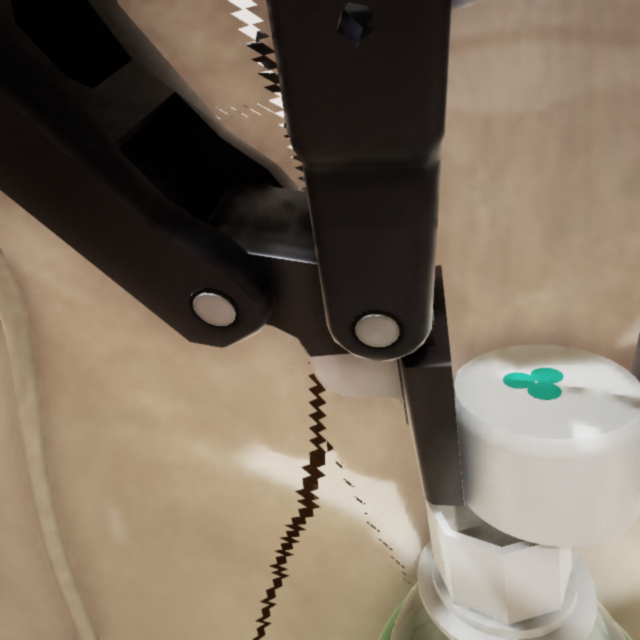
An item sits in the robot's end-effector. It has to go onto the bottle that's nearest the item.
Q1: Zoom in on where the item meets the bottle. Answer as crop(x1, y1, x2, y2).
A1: crop(270, 270, 640, 640)
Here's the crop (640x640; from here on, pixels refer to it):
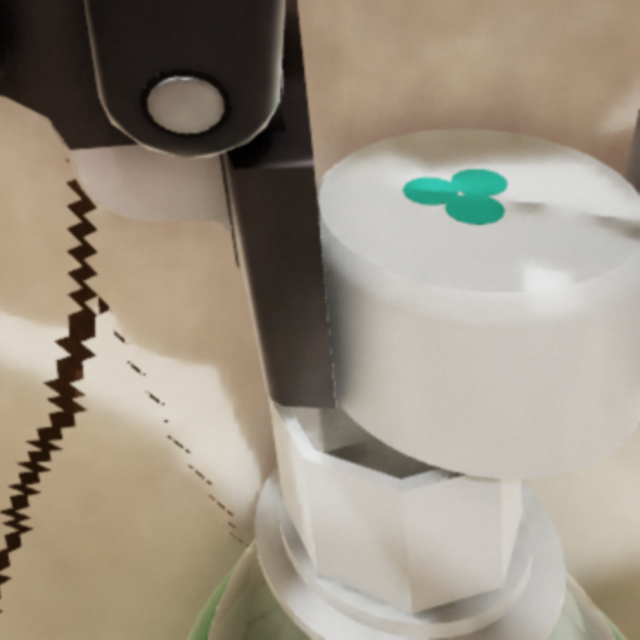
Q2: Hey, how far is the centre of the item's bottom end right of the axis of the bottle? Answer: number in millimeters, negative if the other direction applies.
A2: 8
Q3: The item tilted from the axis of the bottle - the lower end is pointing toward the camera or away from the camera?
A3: Away
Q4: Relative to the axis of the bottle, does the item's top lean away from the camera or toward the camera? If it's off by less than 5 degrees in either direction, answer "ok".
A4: ok
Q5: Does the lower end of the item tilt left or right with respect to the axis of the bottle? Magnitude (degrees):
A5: 1 degree left
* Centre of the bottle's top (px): [389, 395]
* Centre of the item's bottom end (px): [468, 355]
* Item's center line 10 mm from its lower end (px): [469, 276]
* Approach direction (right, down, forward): [0.18, 0.93, 0.32]
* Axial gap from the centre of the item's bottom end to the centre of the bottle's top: 4 mm
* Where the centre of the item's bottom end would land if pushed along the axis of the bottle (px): [469, 384]
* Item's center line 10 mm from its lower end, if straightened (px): [466, 271]
